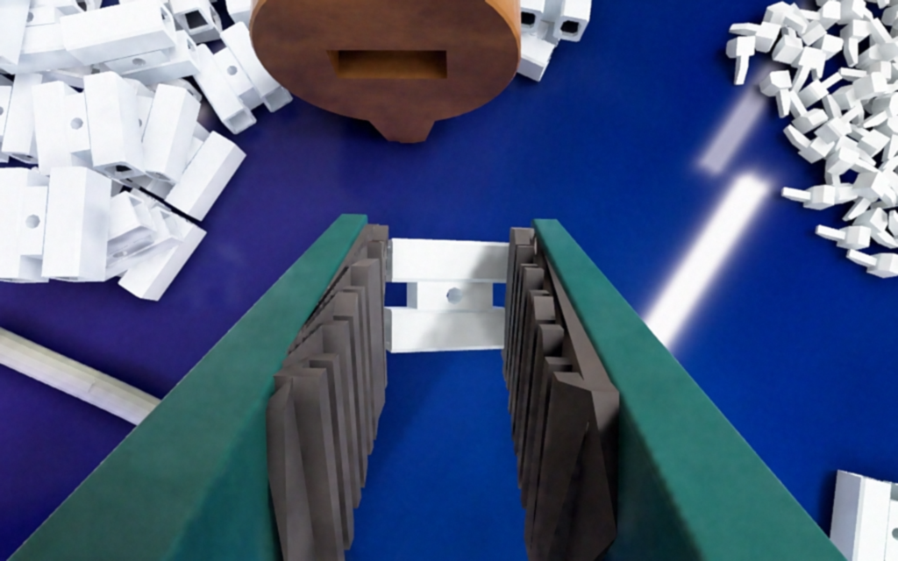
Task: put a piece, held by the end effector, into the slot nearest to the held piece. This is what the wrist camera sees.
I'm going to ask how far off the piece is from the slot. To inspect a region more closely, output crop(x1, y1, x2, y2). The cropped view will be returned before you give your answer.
crop(130, 0, 650, 520)
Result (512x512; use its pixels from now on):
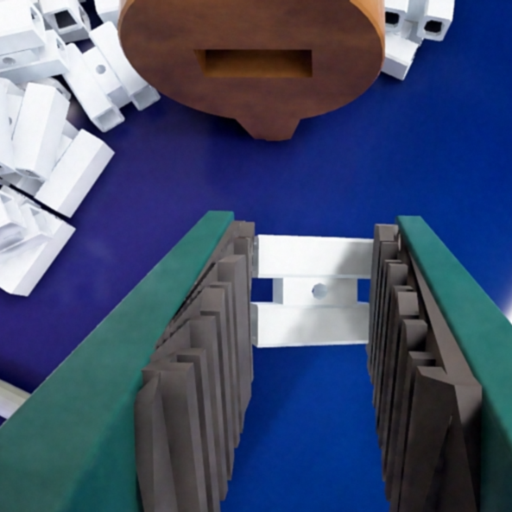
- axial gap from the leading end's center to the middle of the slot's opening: 34.7 mm
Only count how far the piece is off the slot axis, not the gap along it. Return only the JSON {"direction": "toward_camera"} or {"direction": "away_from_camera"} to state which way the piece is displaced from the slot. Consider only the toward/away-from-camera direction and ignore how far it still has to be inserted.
{"direction": "toward_camera"}
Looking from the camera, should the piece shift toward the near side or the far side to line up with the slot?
Far side
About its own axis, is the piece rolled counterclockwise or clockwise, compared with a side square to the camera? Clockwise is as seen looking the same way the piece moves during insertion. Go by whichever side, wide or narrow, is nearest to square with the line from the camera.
clockwise
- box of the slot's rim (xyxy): [193, 49, 312, 77]
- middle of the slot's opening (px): [255, 64]
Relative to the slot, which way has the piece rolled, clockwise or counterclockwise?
clockwise
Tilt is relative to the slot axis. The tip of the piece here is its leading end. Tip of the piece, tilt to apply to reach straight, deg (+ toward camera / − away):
-8°
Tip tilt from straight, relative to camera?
8° toward the camera.
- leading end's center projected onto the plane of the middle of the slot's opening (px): [314, 47]
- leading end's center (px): [313, 238]
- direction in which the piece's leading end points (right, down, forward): [0.01, -1.00, 0.00]
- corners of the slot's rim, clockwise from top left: [193, 49], [311, 49], [312, 77], [204, 77]
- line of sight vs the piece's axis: 85°
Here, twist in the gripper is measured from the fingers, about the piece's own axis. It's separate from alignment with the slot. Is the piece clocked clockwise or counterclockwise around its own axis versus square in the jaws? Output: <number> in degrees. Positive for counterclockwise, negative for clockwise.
-18
